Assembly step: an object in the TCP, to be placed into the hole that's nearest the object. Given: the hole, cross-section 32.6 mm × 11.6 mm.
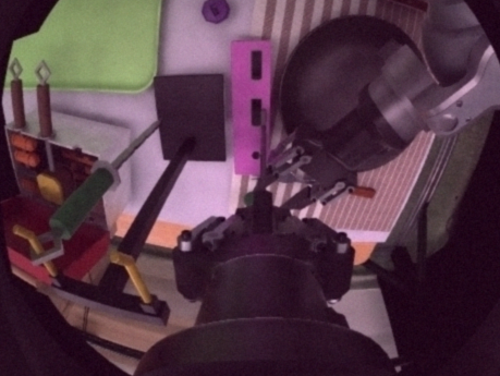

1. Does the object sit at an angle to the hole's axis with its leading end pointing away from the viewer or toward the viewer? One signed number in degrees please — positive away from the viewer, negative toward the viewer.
-27

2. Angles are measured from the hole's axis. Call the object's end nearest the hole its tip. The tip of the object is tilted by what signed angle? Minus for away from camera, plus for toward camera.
+27°

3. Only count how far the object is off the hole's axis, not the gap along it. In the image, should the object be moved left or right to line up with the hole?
Left

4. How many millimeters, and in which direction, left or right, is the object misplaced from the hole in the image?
8.7 mm, right
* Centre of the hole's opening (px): [256, 112]
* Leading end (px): [263, 116]
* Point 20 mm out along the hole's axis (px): [255, 118]
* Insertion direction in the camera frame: [0.03, -0.44, 0.90]
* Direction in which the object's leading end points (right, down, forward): [0.03, -0.80, 0.60]
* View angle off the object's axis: 46°

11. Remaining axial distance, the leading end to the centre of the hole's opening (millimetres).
Unclear at this size: about 2 to 32 mm. A closer look would help.
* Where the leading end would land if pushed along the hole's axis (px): [263, 114]
